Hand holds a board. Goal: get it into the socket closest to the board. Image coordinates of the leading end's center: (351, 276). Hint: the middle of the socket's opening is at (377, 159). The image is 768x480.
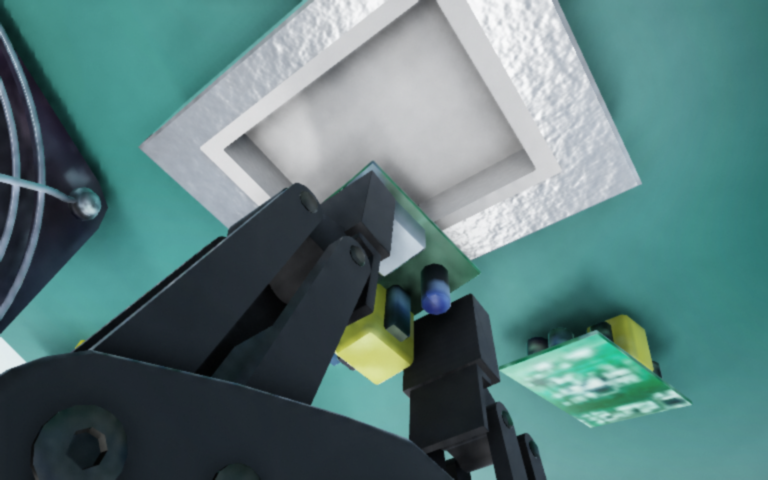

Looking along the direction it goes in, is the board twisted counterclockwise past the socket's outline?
Yes.

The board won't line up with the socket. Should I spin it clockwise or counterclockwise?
Spin it 7° clockwise.

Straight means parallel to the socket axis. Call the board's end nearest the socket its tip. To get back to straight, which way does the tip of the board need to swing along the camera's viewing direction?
Toward the camera

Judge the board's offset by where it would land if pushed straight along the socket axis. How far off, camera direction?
28.4 mm too far from the camera.

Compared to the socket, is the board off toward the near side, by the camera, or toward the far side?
Toward the far side, 28.4 mm.

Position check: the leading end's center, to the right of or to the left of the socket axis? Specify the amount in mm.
0.4 mm left
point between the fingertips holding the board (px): (400, 270)
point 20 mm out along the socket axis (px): (365, 215)
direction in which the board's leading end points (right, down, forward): [0.06, -0.54, 0.84]
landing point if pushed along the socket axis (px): (354, 259)
